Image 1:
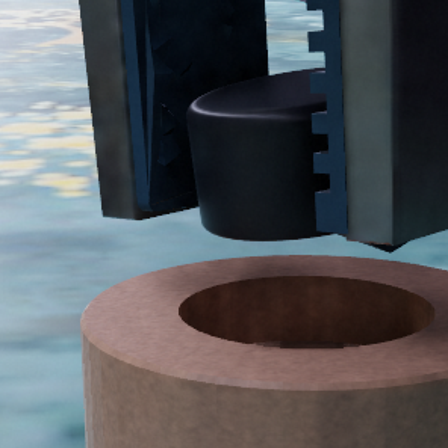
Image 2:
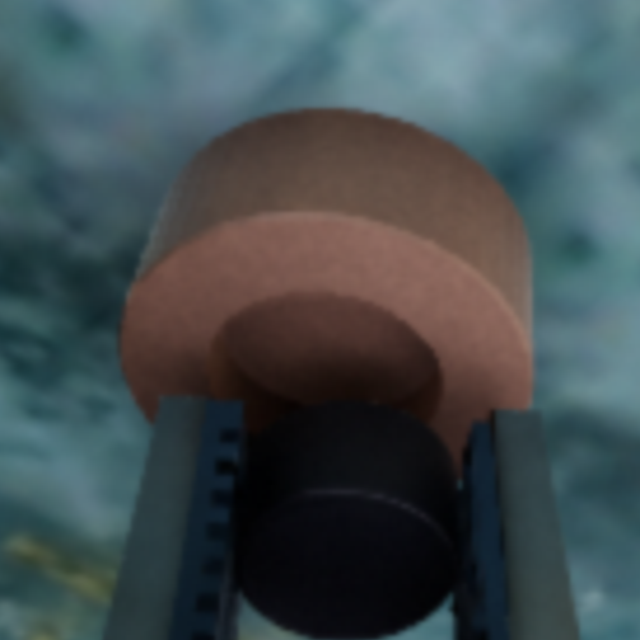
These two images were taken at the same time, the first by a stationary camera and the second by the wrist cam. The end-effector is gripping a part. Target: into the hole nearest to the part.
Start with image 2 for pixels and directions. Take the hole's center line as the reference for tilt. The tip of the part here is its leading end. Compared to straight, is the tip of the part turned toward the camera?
No

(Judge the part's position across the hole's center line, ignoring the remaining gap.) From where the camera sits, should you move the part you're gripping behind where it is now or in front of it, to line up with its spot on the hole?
In front

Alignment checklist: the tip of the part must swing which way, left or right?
right

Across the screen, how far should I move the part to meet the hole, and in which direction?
4.7 mm to the left

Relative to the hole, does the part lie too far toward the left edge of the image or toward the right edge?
It lies too far toward the right edge.
